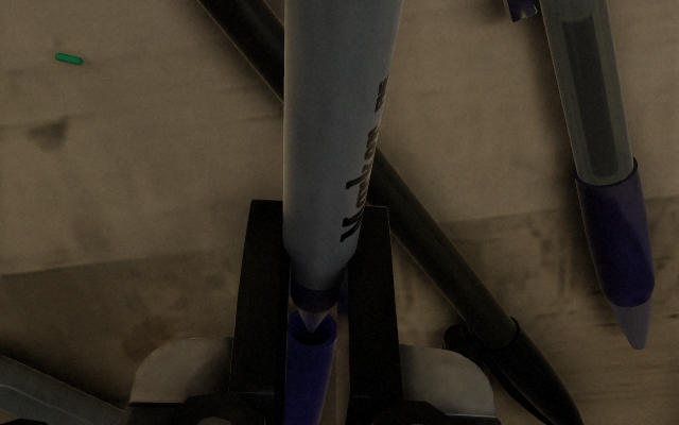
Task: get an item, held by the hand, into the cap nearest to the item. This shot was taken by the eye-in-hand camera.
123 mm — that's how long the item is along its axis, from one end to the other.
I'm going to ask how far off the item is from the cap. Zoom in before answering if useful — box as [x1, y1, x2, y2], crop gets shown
[180, 145, 460, 425]
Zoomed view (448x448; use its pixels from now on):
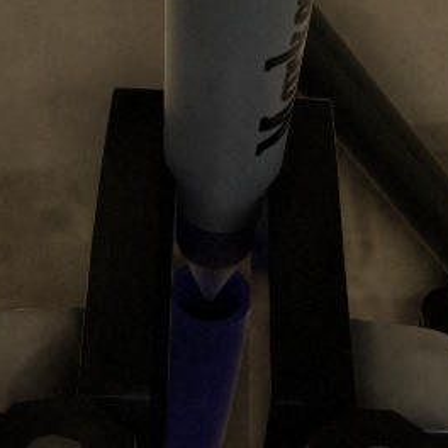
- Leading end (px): (208, 297)
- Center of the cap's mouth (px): (208, 293)
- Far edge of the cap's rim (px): (212, 267)
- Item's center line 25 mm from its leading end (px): (217, 211)
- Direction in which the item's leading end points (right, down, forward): [-0.07, 0.50, 0.86]
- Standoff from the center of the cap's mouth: 11.6 mm
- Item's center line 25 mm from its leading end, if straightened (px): (227, 154)
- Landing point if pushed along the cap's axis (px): (201, 352)
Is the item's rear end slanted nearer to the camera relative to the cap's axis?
Yes
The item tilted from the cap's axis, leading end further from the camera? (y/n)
Yes
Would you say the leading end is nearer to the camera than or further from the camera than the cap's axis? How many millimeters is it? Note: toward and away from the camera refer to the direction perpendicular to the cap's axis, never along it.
9.7 mm nearer
